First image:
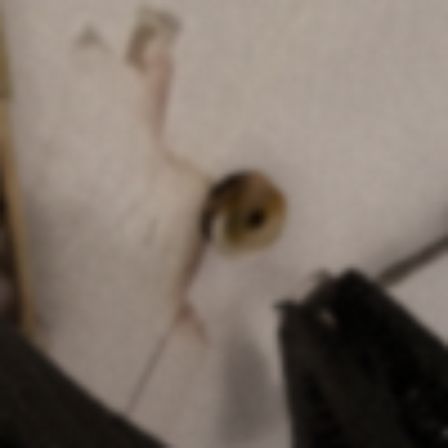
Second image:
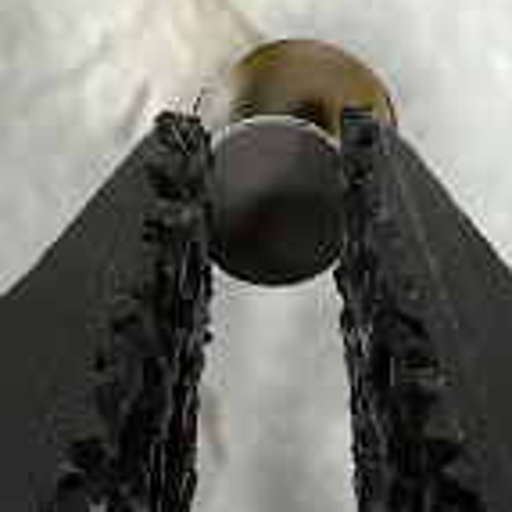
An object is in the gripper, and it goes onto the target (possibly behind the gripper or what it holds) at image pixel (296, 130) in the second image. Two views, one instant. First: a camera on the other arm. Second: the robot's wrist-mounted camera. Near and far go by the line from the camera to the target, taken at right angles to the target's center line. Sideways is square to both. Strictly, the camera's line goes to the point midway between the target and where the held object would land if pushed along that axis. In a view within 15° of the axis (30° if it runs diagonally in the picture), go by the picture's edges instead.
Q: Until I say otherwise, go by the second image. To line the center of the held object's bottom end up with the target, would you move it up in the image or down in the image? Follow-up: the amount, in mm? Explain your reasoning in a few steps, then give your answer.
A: Leading end at [274, 196], target at [296, 130]
Gap along the axis ≈ 25.0 mm
Pushed straight on, it lands at [322, 197]
Its miss has a component of 67.4 px down in the image
Scale that way ≈ 7.93 px/mm
Offset = 67.4 / 7.93 = 8.5 mm
So: Up, 8.5 mm
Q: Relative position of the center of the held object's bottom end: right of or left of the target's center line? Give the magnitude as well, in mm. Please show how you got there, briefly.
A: Leading end at [274, 196], target at [296, 130]
Gap along the axis ≈ 25.0 mm
Pushed straight on, it lands at [322, 197]
Its miss has a component of 25.9 px right
Scale that way ≈ 7.84 px/mm
Offset = 25.9 / 7.84 = 3.3 mm
So: Right, 3.3 mm
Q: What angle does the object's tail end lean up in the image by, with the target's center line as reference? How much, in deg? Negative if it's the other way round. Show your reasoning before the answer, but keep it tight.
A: Leading end at [274, 196]
10 mm back along its center line: [273, 223]
If it were straight, that would be at [248, 195]
The difference has a component of 27.4 px down in the image
At about 10.77 px/mm, that's 27.4 / 10.77 = 2.5 mm
Its tail end leans asin(2.5 / 10) = 14° that way, so its leading end points up in the image
So: -14
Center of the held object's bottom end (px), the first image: [305, 294]
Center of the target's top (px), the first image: [250, 224]
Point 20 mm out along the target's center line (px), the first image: [285, 263]
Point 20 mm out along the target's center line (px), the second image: [255, 117]
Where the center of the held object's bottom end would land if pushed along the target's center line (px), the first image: [263, 244]
